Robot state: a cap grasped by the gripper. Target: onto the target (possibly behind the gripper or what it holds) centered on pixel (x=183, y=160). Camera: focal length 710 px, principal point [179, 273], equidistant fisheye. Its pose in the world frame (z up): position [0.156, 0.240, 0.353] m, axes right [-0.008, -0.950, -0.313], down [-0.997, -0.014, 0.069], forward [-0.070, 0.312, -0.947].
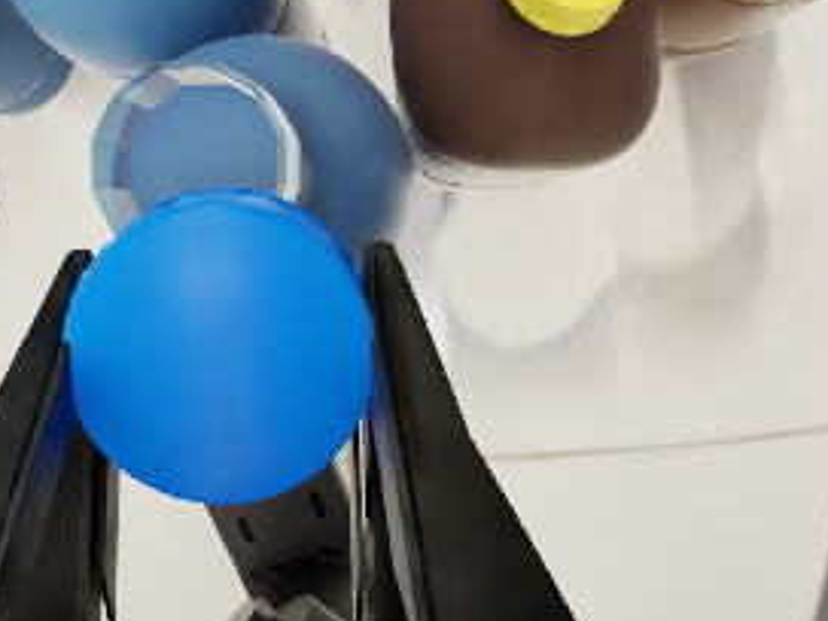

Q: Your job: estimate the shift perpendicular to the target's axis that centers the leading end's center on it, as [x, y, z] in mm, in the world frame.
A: [27.0, 10.7, 0.0]
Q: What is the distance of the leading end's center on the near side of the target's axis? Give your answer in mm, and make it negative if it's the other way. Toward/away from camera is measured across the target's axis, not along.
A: 8.5
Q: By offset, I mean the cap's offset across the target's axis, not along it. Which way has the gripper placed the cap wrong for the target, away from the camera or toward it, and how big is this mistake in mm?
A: Toward the camera, 8.5 mm.
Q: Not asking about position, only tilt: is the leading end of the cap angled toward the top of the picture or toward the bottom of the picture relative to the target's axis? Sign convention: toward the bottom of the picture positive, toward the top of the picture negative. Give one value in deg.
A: -5
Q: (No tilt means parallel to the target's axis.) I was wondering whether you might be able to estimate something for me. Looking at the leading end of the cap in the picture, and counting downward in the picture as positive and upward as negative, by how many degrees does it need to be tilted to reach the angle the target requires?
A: +5°
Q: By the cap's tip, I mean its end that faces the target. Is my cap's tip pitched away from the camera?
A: Yes.
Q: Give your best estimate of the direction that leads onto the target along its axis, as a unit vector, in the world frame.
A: [0.00, 0.00, -1.00]
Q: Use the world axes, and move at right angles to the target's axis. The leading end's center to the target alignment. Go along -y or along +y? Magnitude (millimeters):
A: 10.7 mm +y
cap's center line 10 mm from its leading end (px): [221, 346]
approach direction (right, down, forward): [0.31, -0.07, 0.95]
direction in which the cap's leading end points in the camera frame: [0.14, -0.15, 0.98]
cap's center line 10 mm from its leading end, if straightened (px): [208, 340]
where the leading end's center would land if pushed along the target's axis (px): [244, 319]
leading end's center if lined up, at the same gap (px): [158, 154]
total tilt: 11 deg
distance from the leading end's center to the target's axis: 29.1 mm
